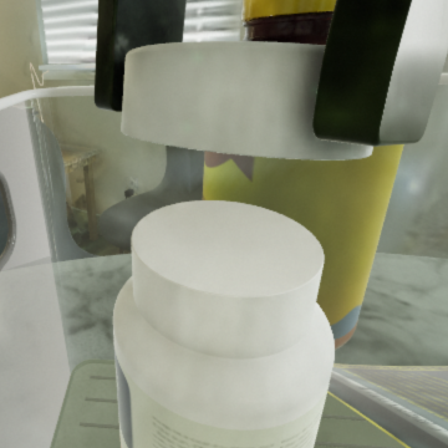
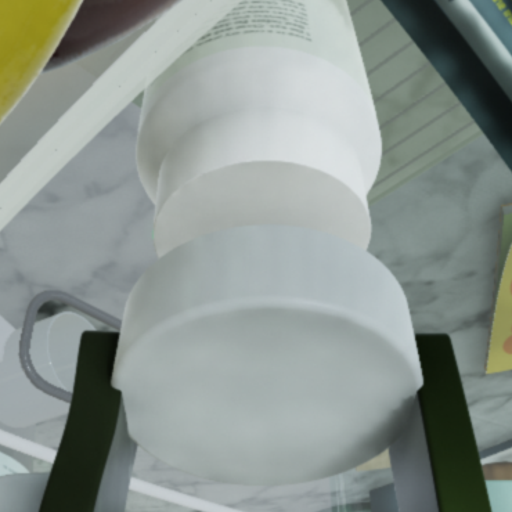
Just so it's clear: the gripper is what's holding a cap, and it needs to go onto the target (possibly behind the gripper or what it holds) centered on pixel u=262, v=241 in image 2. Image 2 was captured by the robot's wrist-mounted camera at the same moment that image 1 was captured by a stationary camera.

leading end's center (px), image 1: [234, 139]
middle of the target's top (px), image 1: [221, 236]
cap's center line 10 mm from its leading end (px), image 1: [241, 88]
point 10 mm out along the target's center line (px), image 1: [223, 196]
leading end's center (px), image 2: [266, 335]
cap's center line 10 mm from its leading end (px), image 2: [266, 383]
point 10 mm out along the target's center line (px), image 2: [263, 284]
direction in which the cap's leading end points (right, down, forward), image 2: [0.01, -0.64, 0.77]
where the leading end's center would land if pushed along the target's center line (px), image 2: [262, 233]
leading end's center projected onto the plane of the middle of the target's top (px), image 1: [227, 233]
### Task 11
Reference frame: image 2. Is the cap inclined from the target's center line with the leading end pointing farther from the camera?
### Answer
yes
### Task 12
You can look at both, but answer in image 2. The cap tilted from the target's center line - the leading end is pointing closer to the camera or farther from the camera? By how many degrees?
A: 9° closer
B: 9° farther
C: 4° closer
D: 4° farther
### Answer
B
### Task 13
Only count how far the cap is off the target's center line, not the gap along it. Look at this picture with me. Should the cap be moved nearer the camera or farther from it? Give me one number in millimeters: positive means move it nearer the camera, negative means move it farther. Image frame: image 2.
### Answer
-2.3 mm
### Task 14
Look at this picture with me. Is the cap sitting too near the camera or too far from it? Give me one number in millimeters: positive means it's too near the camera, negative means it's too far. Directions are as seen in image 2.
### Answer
+2.3 mm
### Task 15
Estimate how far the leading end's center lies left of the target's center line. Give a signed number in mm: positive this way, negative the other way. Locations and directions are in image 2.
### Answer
-0.1
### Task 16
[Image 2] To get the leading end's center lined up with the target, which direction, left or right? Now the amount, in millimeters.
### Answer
0.1 mm left
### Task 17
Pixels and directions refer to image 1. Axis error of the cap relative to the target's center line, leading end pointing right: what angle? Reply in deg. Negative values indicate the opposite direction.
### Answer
-4
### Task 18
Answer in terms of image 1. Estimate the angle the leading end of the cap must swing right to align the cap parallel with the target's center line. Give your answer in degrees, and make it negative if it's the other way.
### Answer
4
